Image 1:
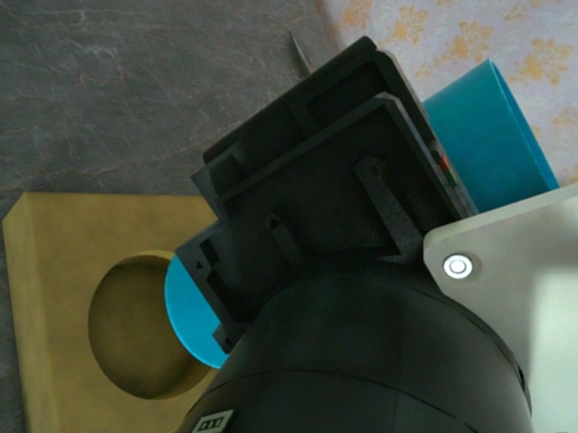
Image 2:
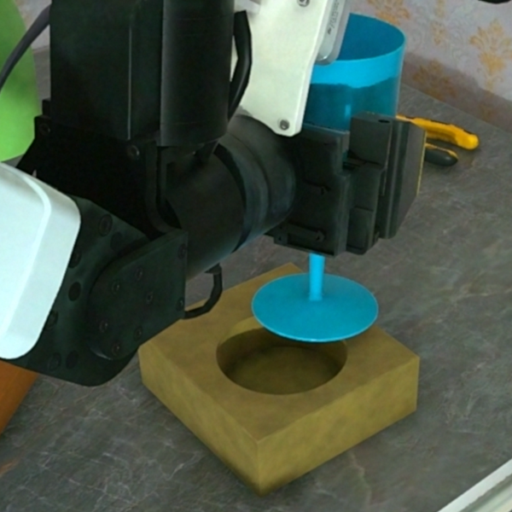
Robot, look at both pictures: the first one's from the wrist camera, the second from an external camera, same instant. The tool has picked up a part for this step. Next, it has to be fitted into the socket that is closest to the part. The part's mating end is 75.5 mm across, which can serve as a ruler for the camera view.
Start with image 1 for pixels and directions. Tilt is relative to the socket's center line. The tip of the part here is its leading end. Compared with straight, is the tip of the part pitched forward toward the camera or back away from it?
The tip is pitched forward toward the camera.
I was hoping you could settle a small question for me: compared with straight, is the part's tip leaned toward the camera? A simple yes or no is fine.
Yes
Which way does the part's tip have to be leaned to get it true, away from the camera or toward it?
Away
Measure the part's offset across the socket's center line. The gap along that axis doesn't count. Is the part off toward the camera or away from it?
away
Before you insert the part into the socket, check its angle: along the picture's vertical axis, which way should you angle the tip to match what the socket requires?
Up
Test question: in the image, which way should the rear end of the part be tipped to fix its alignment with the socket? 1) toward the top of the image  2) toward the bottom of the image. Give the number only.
2
